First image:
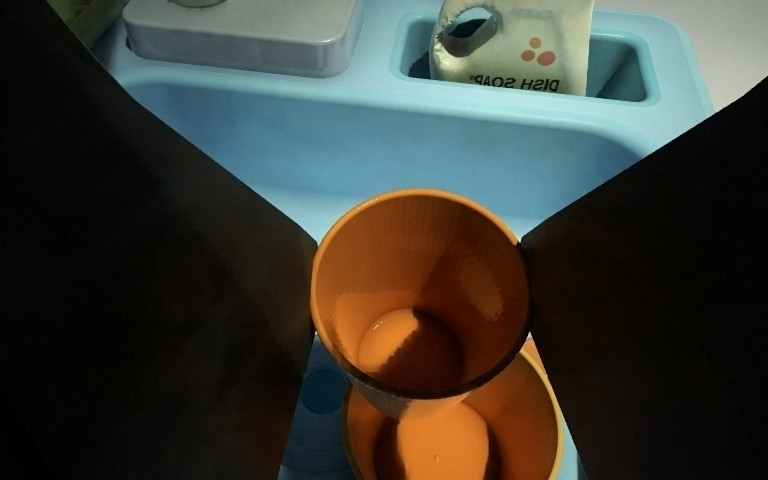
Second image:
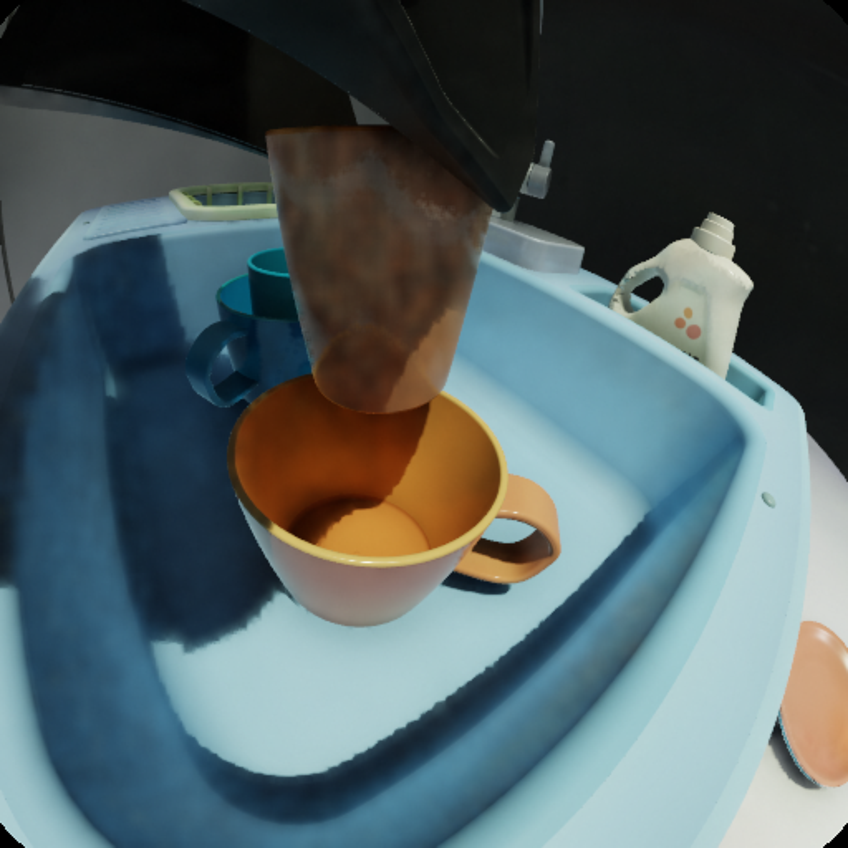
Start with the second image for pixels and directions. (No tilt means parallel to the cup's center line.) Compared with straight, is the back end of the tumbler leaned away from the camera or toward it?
Toward the camera
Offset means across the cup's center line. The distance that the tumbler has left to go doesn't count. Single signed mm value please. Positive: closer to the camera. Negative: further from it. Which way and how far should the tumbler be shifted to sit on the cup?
16.0
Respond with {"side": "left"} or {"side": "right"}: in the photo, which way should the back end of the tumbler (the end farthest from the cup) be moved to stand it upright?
{"side": "right"}
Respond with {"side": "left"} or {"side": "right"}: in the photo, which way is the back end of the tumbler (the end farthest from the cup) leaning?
{"side": "left"}
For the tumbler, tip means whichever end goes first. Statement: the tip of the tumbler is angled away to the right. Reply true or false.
true
